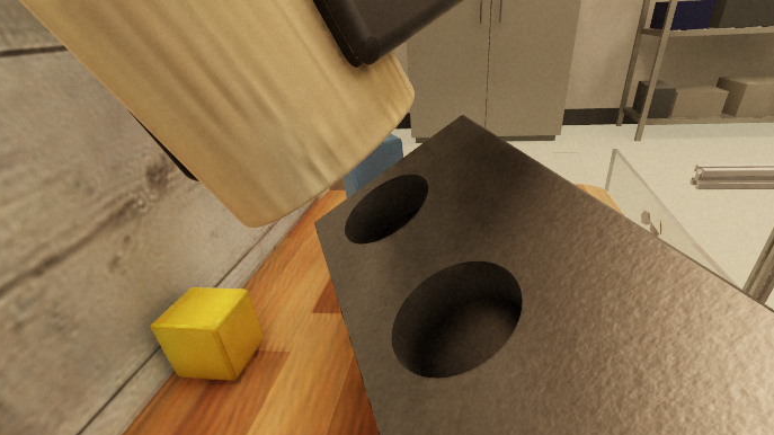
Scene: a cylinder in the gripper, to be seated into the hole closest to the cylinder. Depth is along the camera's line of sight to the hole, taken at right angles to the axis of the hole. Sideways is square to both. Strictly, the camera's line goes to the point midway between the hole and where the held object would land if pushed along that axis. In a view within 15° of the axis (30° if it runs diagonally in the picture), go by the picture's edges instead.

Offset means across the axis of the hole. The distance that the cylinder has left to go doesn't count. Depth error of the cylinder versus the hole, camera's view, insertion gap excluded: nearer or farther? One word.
nearer
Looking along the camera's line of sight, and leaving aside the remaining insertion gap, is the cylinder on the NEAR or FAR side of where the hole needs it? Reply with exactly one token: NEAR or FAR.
NEAR
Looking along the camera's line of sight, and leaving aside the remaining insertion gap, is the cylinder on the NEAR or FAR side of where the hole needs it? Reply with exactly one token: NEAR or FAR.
NEAR
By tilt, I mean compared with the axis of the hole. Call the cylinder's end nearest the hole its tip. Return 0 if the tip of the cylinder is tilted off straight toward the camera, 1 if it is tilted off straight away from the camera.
0
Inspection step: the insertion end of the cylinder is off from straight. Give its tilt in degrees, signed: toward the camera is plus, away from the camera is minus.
8°
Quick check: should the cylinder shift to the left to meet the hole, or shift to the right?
It should shift to the right.
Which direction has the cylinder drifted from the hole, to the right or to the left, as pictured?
It has drifted to the left.
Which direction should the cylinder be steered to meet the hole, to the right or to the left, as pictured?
It should be steered to the right.
